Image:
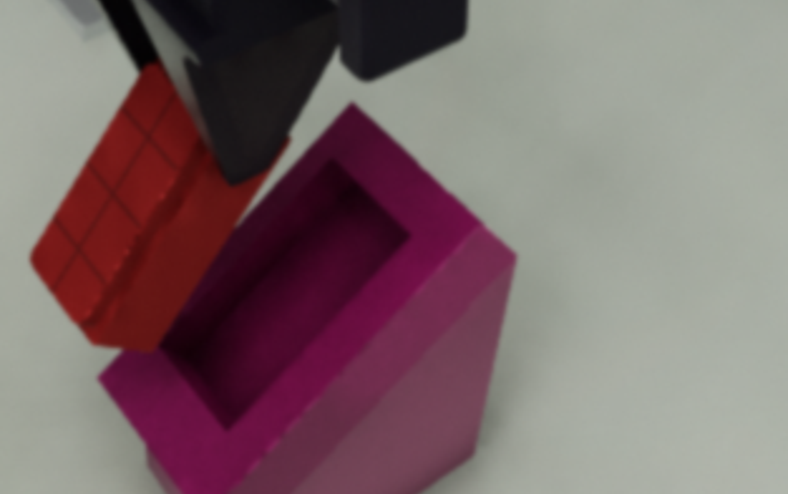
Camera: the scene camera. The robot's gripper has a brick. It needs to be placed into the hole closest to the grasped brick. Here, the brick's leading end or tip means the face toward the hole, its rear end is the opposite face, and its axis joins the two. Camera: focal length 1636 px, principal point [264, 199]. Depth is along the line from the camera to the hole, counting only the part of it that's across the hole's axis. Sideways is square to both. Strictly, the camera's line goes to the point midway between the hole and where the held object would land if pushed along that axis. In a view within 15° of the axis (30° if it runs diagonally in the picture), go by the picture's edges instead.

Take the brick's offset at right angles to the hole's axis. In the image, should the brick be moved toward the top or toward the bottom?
Bottom
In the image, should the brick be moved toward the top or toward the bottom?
Bottom
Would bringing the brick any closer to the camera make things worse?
No
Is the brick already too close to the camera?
No
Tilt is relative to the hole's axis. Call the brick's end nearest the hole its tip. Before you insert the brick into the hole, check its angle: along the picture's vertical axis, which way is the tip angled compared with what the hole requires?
Up
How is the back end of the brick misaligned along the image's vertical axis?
Tilted down
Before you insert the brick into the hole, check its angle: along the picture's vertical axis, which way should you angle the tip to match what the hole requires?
Down
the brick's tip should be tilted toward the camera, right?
no
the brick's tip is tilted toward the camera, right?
yes
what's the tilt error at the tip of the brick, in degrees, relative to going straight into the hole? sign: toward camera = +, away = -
+3°
